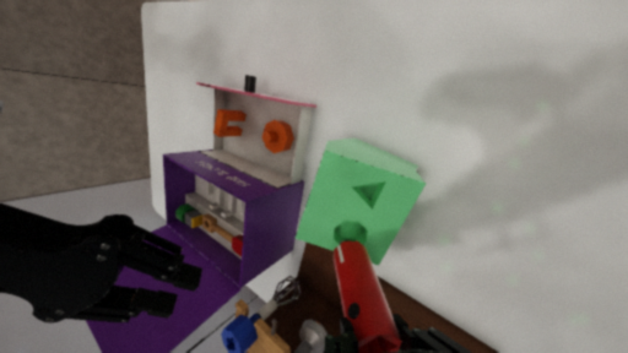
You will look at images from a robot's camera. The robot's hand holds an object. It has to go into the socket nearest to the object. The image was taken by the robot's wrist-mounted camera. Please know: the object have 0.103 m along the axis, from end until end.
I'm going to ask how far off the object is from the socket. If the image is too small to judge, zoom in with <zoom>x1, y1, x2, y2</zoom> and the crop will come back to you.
<zoom>240, 163, 430, 353</zoom>
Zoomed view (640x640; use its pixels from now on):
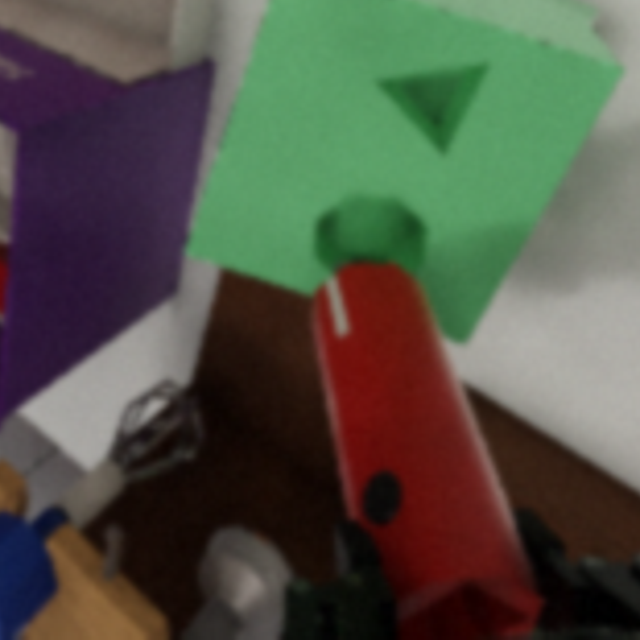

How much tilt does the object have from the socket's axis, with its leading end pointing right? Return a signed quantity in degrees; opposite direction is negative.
-10.4

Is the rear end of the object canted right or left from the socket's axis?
Right

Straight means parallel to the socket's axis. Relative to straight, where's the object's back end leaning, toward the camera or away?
It's leaning away from the camera.

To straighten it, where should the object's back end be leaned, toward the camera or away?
It should be leaned toward the camera.

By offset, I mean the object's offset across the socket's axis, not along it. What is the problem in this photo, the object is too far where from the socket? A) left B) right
A

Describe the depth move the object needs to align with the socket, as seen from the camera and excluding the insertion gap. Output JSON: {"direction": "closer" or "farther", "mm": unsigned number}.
{"direction": "closer", "mm": 8.9}
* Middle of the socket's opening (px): (370, 242)
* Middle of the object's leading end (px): (357, 269)
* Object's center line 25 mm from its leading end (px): (374, 329)
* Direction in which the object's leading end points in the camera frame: [-0.07, -0.44, 0.89]
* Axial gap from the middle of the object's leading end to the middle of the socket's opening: 2.6 mm
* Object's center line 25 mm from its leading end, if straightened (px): (358, 325)
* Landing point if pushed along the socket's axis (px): (356, 264)
